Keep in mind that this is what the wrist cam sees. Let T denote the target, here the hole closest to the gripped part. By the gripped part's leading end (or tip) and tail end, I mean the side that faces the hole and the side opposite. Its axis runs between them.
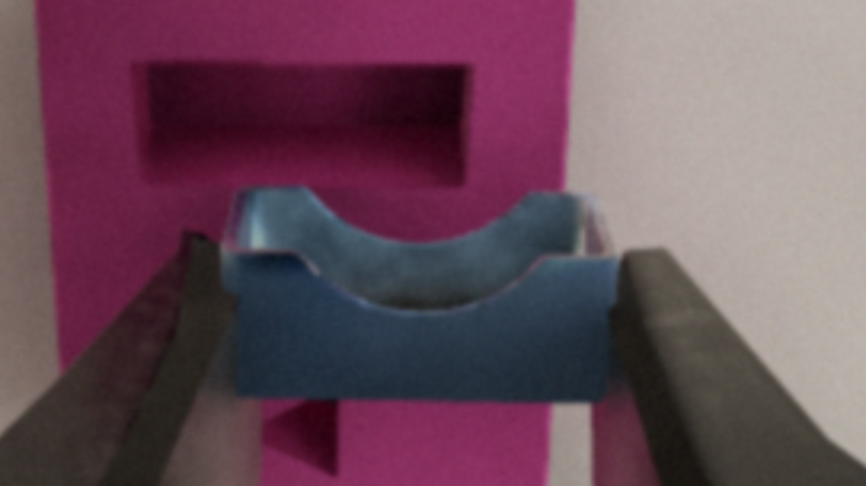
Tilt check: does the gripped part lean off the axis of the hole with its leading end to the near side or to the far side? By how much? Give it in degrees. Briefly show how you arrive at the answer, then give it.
If it were straight, the gripped part would be seen about 32° from end-on
It's seen about 16° from end-on
Its tail end leans 32 - 16 = 16° to the near side, so its leading end points to the far side
Answer: far side, 16°
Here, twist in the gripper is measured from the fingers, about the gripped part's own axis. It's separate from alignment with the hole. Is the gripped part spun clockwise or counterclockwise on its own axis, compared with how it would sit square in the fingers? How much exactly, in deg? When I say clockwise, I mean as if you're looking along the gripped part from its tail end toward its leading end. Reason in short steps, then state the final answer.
Across its leading end, its midline runs from (236, 252) to (594, 259)
Square in the fingers, that would run from (236, 254) to (594, 257)
So it's rolled about 1° clockwise
Answer: clockwise, 1°
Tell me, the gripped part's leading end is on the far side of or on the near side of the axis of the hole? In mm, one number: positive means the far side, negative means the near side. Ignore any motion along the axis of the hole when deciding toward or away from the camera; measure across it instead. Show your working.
Leading end at (415, 256), hole at (303, 125)
Gap along the axis ≈ 18.1 mm
Pushed straight in, it lands at (410, 122)
Its miss has a component of 3.7 px to the near side
Scale that way ≈ 12.12 px/mm
Offset = 3.7 / 12.12 = 0.3 mm
Answer: -0.3
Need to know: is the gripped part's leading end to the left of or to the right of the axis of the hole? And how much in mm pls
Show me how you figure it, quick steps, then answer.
Leading end at (415, 256), hole at (303, 125)
Gap along the axis ≈ 18.1 mm
Pushed straight in, it lands at (410, 122)
Its miss has a component of 107.2 px right
Scale that way ≈ 13.84 px/mm
Offset = 107.2 / 13.84 = 7.7 mm
Answer: right, 7.7 mm
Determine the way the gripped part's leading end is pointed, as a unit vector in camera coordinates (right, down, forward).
[-0.04, -0.22, 0.97]
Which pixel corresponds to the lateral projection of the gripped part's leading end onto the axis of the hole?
(297, 259)
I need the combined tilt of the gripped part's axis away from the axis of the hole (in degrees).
16°
